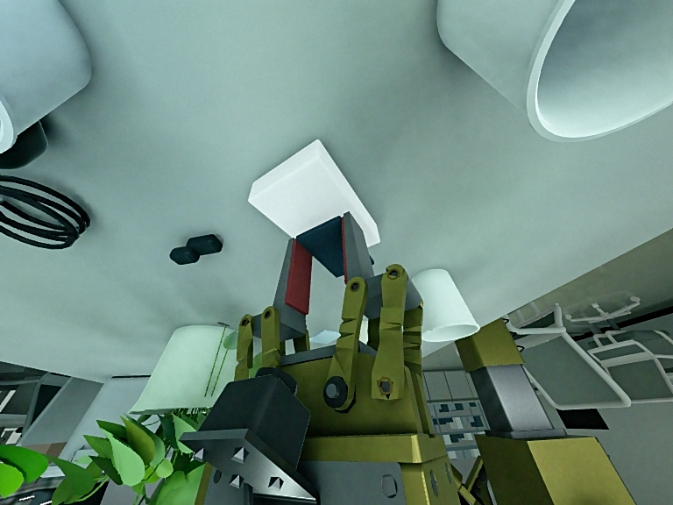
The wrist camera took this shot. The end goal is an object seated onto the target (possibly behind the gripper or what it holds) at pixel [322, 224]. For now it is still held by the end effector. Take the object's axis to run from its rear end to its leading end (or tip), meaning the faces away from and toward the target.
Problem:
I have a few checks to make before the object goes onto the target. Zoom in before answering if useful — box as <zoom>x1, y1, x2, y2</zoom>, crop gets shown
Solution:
<zoom>190, 30, 490, 330</zoom>
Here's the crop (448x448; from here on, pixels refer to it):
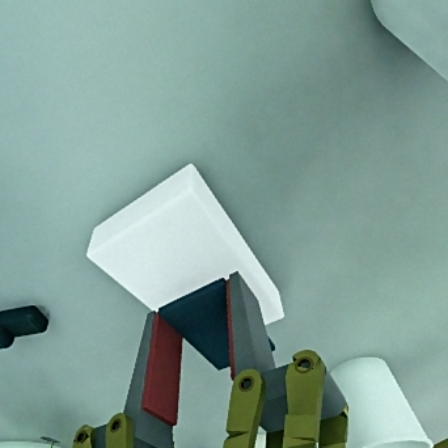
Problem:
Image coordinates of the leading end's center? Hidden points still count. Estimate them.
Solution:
(220, 327)
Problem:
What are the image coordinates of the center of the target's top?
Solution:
(197, 291)
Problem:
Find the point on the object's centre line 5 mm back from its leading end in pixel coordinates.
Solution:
(220, 333)
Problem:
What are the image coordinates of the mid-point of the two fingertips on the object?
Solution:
(202, 309)
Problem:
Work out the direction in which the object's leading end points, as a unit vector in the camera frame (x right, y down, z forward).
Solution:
[-0.02, -0.76, 0.65]
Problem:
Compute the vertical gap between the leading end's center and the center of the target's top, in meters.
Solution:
0.020
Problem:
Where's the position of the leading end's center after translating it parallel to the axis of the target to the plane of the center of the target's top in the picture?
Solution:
(218, 300)
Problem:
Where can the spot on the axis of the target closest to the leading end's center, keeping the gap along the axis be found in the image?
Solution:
(198, 318)
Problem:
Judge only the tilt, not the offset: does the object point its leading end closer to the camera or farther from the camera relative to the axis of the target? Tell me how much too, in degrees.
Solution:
3° farther
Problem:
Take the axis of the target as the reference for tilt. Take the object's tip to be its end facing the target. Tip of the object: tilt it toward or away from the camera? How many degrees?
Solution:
Toward, 3°
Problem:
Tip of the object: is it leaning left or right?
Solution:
Right.
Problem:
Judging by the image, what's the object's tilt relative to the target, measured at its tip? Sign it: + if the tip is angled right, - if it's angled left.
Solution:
2°
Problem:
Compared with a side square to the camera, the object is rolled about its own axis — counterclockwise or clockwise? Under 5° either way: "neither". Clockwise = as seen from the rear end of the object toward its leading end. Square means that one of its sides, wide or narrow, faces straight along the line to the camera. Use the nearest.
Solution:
counterclockwise
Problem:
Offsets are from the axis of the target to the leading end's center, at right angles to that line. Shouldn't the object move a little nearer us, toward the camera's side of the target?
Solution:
Yes
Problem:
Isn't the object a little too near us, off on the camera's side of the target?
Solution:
No
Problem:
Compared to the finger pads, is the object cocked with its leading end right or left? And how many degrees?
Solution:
Hard to tell from this view: somewhere between 20° left and 16° right. A closer look or another angle would help.
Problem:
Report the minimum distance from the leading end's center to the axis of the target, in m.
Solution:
0.015
